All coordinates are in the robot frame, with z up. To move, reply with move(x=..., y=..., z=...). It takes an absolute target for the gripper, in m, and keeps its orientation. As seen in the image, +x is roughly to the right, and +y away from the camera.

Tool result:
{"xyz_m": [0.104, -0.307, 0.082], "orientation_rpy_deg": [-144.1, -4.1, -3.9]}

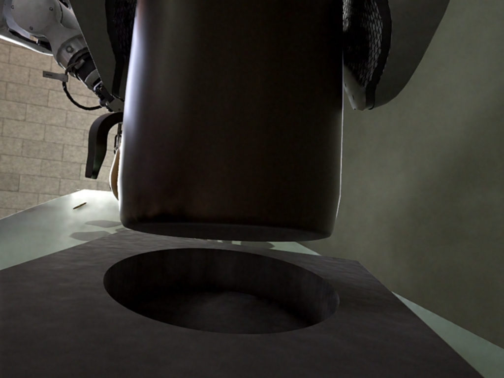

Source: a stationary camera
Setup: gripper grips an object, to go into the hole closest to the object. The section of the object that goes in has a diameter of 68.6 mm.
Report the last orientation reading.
[-144.1, -4.1, -3.9]
